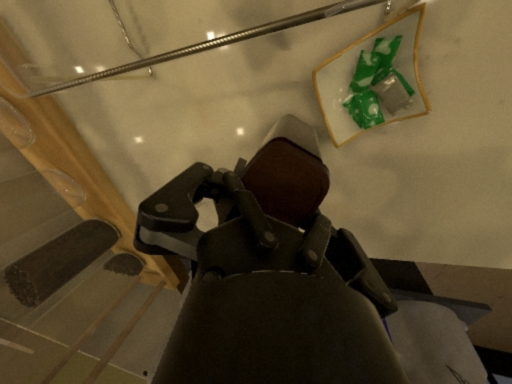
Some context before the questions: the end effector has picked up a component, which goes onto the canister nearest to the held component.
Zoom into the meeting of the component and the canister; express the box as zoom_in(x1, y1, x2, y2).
zoom_in(220, 100, 380, 260)
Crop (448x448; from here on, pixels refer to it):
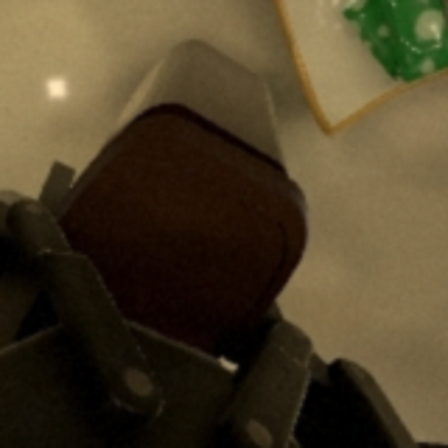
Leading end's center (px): x=146, y=273
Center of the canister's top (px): x=153, y=241
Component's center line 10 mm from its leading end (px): x=145, y=293
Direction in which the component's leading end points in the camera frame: [0.12, -0.59, 0.80]
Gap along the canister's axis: 18.2 mm
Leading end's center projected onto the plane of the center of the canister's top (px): x=154, y=243
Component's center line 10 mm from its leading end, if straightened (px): x=141, y=292
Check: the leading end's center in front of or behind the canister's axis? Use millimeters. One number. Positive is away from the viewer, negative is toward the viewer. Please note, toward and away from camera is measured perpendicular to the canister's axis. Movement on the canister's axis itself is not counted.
0.5
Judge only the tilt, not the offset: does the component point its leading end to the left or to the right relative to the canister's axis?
Left
